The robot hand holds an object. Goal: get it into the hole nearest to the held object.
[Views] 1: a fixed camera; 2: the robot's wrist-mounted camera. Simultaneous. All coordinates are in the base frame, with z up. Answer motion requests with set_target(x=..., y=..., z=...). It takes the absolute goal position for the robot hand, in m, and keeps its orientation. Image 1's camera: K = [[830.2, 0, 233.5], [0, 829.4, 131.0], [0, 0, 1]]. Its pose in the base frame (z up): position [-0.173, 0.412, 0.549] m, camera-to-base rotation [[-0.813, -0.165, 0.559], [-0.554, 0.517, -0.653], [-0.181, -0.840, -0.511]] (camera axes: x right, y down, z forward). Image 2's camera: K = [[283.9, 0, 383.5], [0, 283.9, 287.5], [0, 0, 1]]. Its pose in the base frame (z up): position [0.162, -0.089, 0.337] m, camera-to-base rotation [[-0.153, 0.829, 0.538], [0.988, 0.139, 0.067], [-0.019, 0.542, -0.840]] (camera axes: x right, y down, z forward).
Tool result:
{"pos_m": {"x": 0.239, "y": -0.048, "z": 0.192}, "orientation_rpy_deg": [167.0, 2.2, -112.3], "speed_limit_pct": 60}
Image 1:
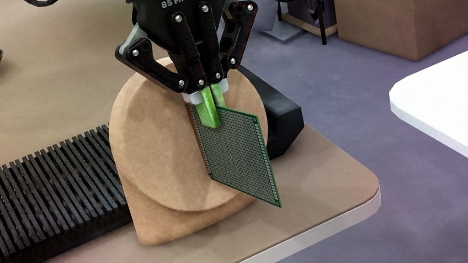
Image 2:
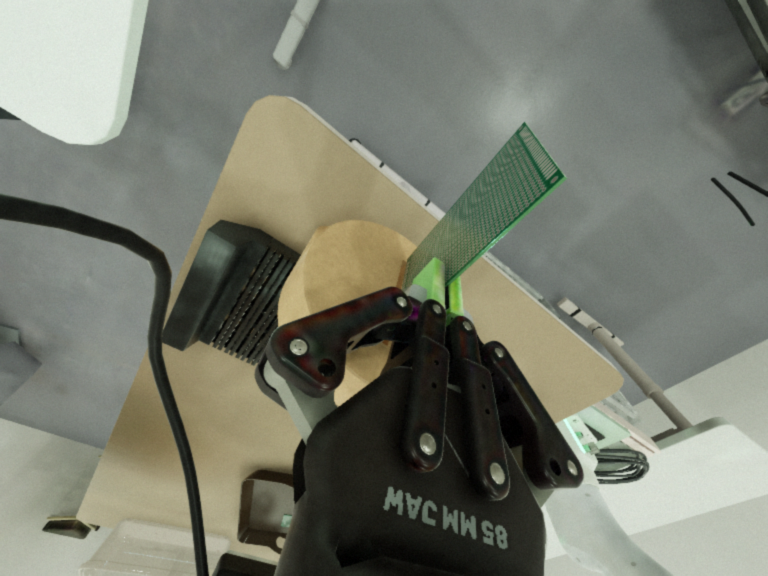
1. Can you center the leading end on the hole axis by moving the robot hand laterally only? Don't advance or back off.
set_target(x=0.239, y=-0.049, z=0.195)

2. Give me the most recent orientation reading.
[167.0, 2.2, -112.3]

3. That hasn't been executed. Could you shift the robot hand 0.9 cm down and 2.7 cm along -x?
set_target(x=0.212, y=-0.048, z=0.183)
